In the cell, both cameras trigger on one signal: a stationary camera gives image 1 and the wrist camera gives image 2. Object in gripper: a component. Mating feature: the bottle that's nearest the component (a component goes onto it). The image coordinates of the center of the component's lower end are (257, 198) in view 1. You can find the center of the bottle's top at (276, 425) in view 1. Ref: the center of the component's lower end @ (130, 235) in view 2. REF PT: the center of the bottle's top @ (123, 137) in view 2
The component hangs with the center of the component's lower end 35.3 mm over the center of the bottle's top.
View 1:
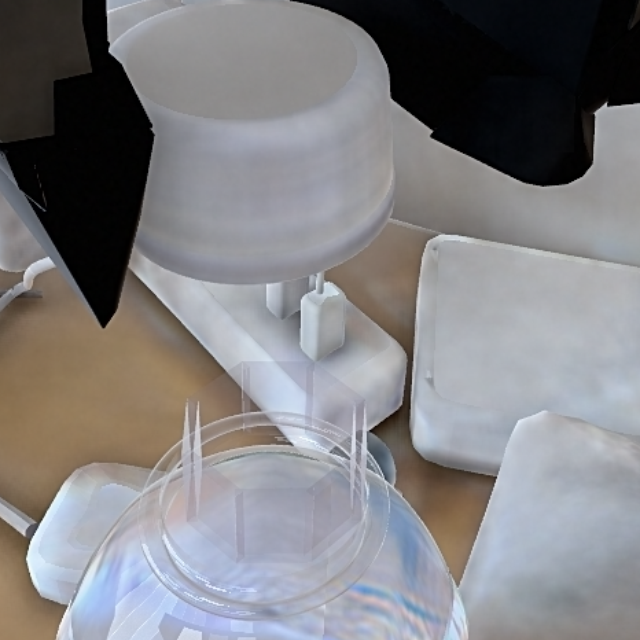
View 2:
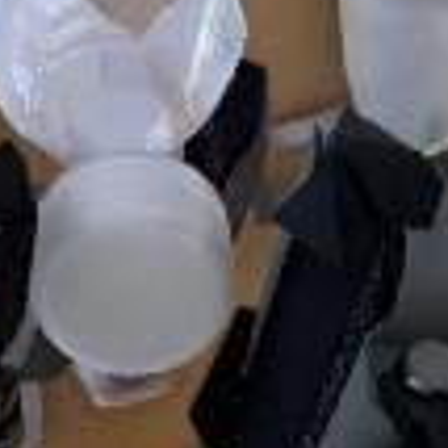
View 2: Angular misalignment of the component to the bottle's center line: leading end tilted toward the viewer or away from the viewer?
Away
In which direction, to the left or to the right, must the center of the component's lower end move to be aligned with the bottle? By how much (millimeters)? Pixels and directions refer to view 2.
0 mm
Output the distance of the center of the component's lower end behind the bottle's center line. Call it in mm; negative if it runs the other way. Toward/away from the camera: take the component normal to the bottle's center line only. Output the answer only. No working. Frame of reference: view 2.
-3
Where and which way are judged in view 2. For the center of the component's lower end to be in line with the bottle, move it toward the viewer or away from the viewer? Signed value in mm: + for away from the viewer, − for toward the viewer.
+3
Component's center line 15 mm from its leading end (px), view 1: (245, 79)
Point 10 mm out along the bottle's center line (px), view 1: (277, 372)
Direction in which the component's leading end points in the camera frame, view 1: [-0.07, 0.75, 0.66]
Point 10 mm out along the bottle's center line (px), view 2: (125, 166)
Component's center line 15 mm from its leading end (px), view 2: (132, 289)
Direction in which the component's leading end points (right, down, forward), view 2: [-0.03, -0.30, 0.95]
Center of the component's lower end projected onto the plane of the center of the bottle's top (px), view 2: (124, 122)
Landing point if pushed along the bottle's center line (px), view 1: (259, 412)
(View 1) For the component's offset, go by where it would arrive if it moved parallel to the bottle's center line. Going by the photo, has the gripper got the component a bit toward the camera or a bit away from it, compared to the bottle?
A bit away from the camera, 2 mm.
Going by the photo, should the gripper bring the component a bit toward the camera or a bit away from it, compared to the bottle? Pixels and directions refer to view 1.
A bit toward the camera, 2 mm.
